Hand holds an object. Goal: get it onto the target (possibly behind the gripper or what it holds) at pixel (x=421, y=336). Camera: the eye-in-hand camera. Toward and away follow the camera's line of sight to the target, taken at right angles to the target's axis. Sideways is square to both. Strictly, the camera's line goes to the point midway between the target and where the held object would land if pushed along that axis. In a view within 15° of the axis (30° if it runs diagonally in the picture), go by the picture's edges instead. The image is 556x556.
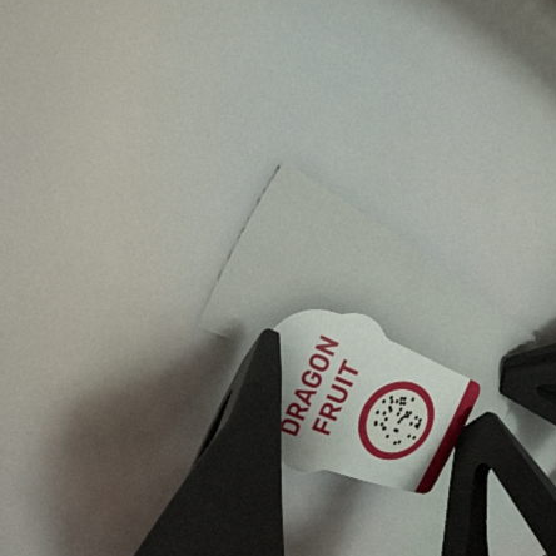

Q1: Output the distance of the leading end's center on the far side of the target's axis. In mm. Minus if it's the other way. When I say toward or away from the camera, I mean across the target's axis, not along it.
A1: -20
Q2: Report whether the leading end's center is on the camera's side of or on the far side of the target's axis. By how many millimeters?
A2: 20 mm to the camera's side
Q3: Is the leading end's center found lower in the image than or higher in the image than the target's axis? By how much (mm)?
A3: 27 mm lower
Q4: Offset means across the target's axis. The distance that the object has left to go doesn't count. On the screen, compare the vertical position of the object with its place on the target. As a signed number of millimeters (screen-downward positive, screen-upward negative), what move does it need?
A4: -27 mm
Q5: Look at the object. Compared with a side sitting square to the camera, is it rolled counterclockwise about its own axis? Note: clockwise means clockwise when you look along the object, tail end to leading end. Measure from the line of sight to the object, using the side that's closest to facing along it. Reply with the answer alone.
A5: yes
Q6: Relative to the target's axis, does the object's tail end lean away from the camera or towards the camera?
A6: towards
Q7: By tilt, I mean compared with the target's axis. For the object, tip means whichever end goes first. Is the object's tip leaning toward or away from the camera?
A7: It's leaning away from the camera.
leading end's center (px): (366, 409)
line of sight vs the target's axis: 44°
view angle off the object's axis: 28°
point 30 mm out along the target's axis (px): (484, 372)
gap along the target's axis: 20 mm
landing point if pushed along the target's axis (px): (333, 378)
